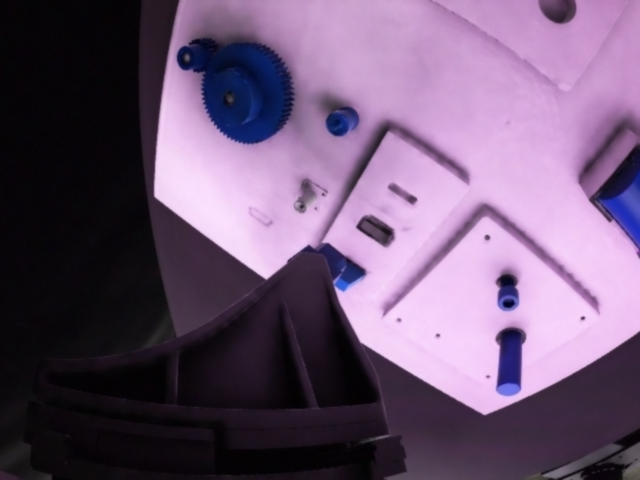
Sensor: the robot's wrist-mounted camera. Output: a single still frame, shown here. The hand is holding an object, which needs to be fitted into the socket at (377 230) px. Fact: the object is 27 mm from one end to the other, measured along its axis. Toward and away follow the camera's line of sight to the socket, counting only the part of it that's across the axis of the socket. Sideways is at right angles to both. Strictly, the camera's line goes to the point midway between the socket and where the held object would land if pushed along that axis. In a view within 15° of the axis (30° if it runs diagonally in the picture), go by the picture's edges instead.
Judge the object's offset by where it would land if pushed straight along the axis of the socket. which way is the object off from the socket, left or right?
left
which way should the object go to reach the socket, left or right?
right
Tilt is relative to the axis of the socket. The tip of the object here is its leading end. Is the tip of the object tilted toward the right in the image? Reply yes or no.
yes
